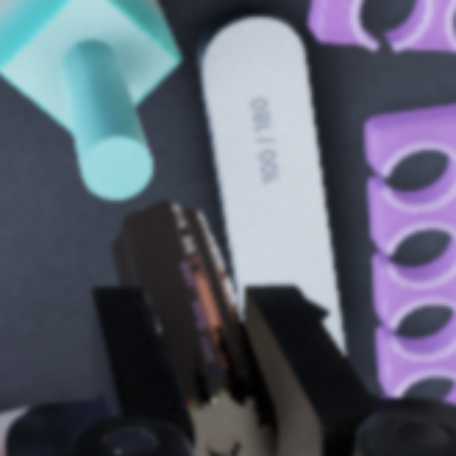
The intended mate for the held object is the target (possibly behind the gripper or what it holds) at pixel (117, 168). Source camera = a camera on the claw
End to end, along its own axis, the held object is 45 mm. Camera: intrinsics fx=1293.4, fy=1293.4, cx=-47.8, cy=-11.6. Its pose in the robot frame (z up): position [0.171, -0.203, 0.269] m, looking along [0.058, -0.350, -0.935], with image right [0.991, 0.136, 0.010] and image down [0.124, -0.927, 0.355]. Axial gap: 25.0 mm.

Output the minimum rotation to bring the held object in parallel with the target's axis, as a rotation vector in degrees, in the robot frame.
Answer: [1, 1, 0]

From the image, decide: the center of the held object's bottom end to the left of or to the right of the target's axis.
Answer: Right

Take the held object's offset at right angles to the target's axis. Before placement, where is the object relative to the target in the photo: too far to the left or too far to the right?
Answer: It's too far to the right.

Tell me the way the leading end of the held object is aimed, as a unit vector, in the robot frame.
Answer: [0.01, -0.02, -1.00]

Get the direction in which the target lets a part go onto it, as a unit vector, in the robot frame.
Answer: [0.00, 0.00, -1.00]

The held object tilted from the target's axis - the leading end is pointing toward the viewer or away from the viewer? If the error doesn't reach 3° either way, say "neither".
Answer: neither

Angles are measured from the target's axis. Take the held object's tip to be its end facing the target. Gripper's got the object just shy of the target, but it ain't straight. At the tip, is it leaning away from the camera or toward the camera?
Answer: Away

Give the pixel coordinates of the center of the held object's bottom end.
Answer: (163, 246)

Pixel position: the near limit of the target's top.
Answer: (108, 137)

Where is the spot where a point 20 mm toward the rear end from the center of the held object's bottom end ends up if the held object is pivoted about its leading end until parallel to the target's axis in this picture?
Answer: (187, 327)

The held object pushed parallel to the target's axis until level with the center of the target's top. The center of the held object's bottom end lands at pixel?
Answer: (138, 165)

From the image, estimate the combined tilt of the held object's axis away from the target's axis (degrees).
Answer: 2
